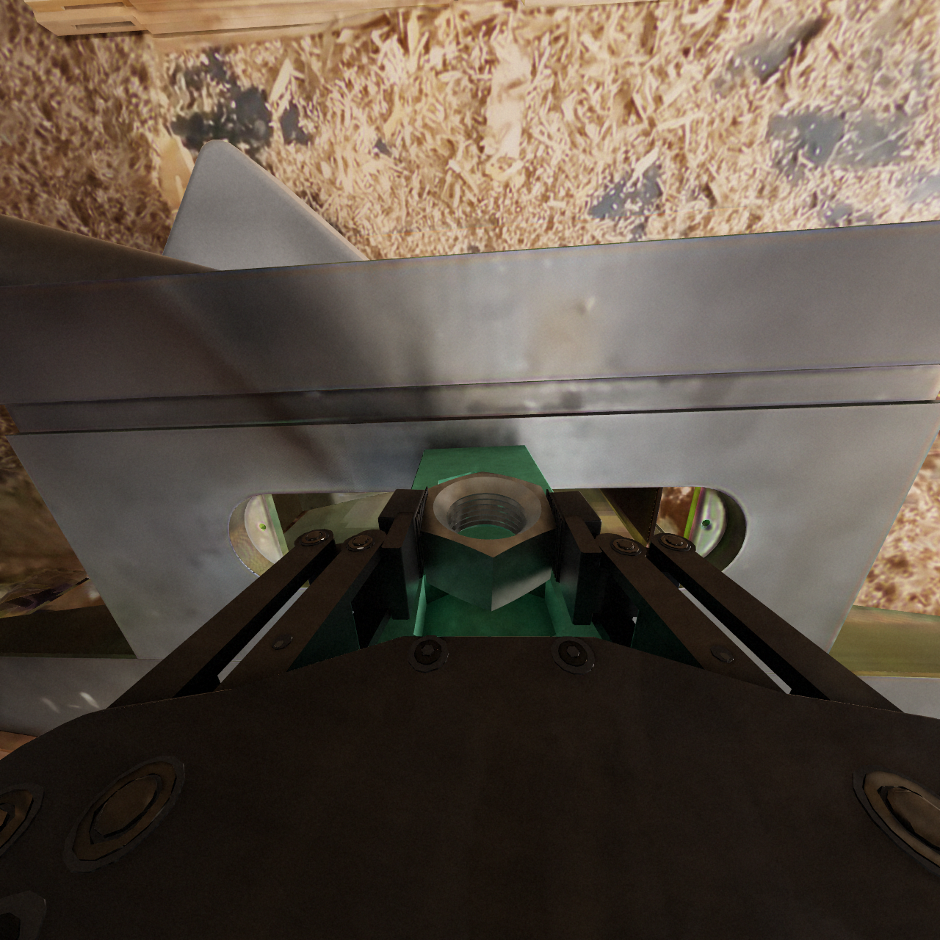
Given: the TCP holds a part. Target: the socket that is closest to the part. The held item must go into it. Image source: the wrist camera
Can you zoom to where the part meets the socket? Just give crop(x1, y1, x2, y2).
crop(290, 410, 630, 750)
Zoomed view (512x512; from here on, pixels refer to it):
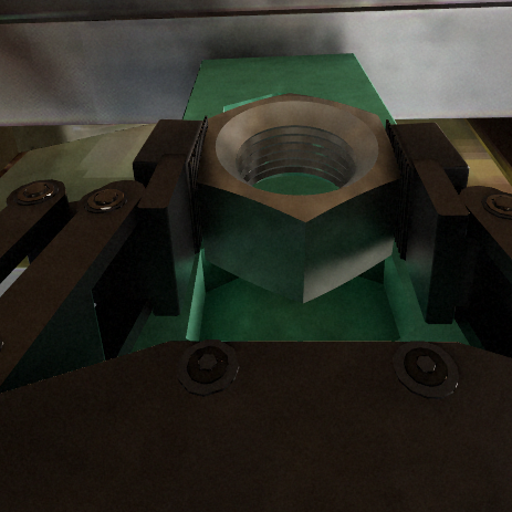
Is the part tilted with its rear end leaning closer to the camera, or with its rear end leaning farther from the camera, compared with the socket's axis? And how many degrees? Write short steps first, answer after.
If it were straight, the part would be seen about 53° from end-on
It's seen about 46° from end-on
Its rear end leans 53 - 46 = 7° closer to the camera, so its leading end points farther from the camera
So: 7° closer
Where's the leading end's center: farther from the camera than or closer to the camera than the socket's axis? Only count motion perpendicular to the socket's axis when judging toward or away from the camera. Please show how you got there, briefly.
Leading end at [295, 222], socket at [297, 284]
Gap along the axis ≈ 7.2 mm
Pushed straight in, it lands at [295, 251]
Its miss has a component of 32.3 px farther from the camera
Scale that way ≈ 3.69 px/mm
Offset = 32.3 / 3.69 = 8.8 mm
So: farther
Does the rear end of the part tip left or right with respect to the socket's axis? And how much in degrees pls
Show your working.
Leading end at [295, 222]
10 mm back along its center line: [295, 181]
If it were straight, that would be at [293, 177]
The difference has a component of 1.7 px right
At about 5.38 px/mm, that's 1.7 / 5.38 = 0.3 mm
Its rear end leans asin(0.3 / 10) = 2° that way, so its leading end points left
So: 2° right
